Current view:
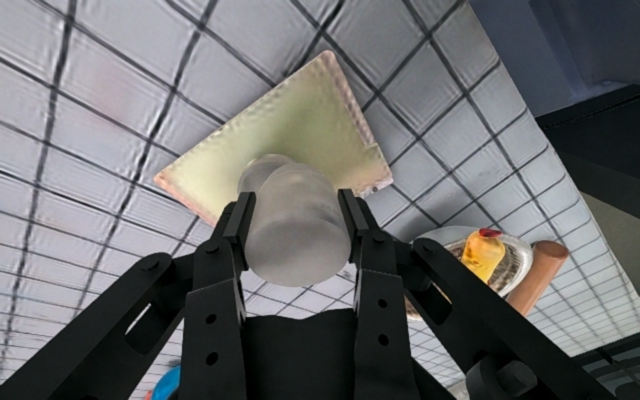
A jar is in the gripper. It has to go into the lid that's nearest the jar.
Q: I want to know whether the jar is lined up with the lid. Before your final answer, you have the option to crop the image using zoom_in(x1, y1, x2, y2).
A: zoom_in(220, 170, 400, 350)
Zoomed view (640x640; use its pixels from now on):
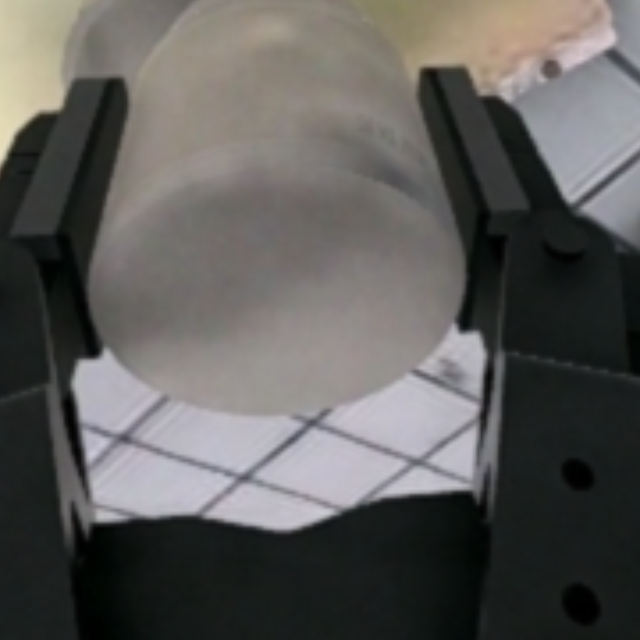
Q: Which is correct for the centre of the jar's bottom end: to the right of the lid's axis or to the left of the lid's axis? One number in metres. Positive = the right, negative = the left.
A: 0.0148
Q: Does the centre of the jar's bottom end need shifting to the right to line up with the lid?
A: no
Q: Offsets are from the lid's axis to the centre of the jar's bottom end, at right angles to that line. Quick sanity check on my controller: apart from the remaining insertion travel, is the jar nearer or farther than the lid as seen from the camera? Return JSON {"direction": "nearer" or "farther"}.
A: {"direction": "nearer"}
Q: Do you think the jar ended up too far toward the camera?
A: Yes
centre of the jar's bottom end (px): (275, 80)
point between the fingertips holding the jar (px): (277, 134)
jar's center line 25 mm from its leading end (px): (278, 165)
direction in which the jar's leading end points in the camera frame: [-0.10, -0.56, 0.82]
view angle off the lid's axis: 33.3°
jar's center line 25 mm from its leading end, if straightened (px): (278, 166)
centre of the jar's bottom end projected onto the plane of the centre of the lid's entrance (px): (275, 73)
